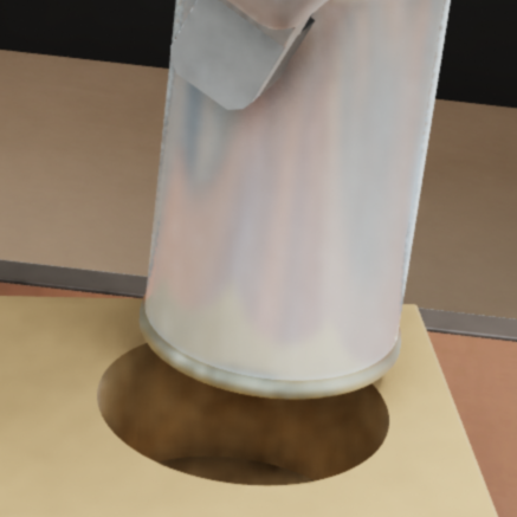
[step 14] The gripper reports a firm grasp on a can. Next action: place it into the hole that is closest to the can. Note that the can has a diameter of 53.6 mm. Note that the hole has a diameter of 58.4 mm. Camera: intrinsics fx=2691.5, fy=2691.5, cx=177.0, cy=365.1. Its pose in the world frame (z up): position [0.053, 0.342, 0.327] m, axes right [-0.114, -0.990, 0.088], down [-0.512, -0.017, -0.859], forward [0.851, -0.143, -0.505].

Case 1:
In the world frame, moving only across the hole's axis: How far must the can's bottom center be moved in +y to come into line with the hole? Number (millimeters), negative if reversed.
7.3

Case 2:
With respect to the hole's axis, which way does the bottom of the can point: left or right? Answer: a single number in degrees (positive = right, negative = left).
-0.4

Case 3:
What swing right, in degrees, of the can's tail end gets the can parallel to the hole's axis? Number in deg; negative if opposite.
-0.4

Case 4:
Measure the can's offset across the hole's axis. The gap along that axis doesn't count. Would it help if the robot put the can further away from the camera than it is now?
No

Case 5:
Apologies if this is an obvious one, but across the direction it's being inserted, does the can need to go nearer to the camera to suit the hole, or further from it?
nearer

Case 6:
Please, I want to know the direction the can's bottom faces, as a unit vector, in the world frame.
[-0.01, 0.01, -1.00]

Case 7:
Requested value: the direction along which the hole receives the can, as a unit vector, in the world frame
[0.00, 0.00, -1.00]

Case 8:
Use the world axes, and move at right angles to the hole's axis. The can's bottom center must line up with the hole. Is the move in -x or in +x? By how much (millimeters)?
-x, 18.5 mm

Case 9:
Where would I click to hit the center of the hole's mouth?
(243, 404)

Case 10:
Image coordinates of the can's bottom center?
(269, 333)

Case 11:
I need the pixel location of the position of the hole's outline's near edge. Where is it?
(233, 483)

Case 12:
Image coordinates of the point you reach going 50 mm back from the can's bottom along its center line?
(298, 110)

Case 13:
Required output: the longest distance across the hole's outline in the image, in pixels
293 px

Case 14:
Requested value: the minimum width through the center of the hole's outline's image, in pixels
151 px

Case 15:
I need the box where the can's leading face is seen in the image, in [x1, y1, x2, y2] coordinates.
[138, 270, 399, 401]

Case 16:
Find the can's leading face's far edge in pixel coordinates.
(276, 272)

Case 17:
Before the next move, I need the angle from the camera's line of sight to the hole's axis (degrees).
59.0°

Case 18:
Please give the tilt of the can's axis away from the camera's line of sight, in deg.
61.0°

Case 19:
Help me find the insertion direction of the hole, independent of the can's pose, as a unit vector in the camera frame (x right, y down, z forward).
[-0.09, 0.86, 0.51]

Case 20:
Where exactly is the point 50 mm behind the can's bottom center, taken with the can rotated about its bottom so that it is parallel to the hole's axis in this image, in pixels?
(296, 111)

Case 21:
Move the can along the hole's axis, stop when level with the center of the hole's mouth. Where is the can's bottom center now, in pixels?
(266, 358)

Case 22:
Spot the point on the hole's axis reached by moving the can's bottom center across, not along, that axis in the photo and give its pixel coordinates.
(246, 379)
